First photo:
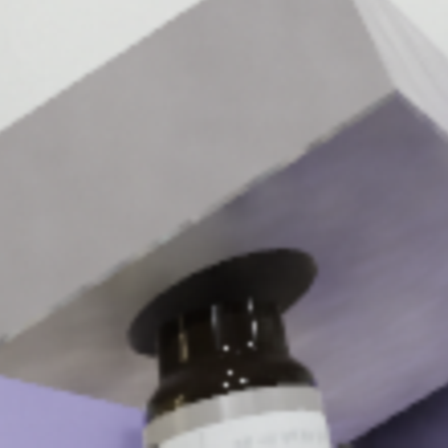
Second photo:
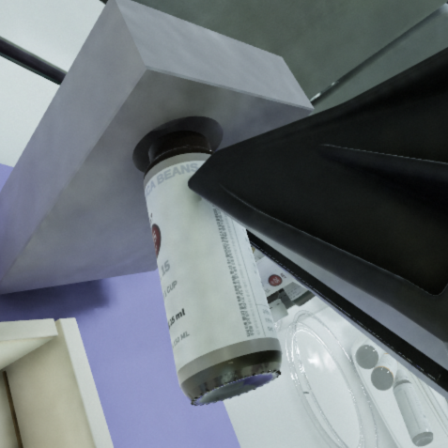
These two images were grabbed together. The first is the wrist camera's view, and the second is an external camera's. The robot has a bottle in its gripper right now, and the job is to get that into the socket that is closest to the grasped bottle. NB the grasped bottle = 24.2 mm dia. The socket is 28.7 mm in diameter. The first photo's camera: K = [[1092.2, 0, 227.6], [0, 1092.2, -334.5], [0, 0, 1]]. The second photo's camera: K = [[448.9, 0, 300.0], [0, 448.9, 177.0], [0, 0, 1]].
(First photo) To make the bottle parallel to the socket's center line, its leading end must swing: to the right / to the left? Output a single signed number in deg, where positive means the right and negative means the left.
-9
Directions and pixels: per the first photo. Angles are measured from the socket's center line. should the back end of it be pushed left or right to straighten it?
right
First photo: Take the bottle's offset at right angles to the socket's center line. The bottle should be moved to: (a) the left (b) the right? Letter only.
b
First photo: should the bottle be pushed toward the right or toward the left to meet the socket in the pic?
toward the right
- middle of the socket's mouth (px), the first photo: [224, 304]
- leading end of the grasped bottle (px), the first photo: [218, 323]
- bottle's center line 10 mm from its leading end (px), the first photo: [230, 406]
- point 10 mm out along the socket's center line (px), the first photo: [247, 379]
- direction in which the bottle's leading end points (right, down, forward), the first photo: [-0.18, -0.70, 0.69]
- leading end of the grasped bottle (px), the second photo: [179, 150]
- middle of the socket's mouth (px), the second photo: [179, 147]
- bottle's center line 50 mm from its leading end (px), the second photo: [217, 305]
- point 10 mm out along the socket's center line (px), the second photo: [191, 173]
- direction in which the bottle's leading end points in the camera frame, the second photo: [-0.32, -0.80, 0.51]
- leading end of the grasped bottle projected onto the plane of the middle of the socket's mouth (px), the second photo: [177, 145]
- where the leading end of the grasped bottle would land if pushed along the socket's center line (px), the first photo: [213, 308]
